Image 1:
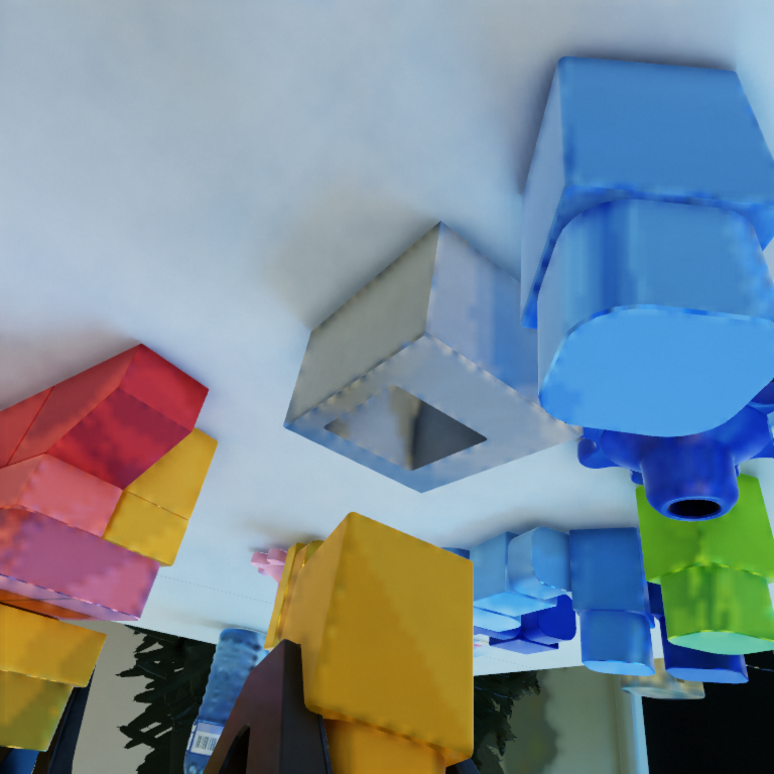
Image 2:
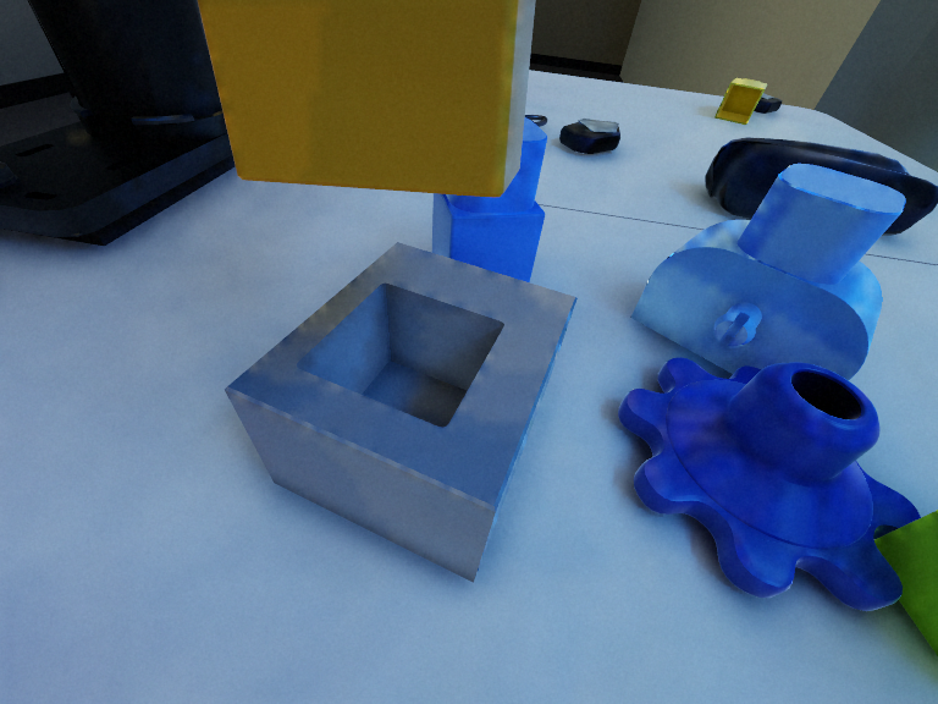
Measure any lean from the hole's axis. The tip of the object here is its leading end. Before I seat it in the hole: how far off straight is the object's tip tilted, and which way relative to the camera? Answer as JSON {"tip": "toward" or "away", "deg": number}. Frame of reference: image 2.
{"tip": "toward", "deg": 15}
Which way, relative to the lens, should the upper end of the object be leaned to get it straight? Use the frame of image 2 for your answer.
Toward the lens
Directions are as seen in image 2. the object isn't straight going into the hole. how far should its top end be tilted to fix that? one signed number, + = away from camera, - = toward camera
-15°
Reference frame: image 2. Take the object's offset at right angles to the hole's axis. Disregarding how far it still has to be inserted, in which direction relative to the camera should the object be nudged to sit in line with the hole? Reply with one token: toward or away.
away
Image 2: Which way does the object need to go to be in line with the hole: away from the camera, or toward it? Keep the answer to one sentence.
It needs to go away from the camera.
